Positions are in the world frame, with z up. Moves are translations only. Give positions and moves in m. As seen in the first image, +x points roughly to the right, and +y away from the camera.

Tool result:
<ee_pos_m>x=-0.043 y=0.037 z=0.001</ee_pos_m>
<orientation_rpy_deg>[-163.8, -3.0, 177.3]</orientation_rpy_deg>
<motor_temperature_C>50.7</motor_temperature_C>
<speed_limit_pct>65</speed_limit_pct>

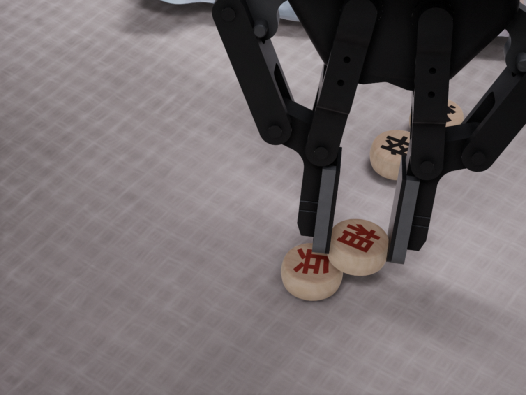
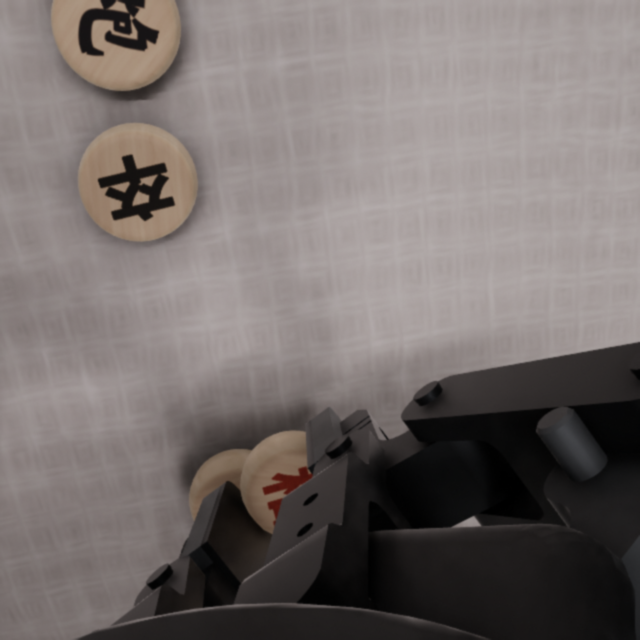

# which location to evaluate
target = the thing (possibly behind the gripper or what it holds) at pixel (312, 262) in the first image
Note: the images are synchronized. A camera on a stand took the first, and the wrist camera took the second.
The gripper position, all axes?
x=-0.043 y=0.037 z=0.001

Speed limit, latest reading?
65%
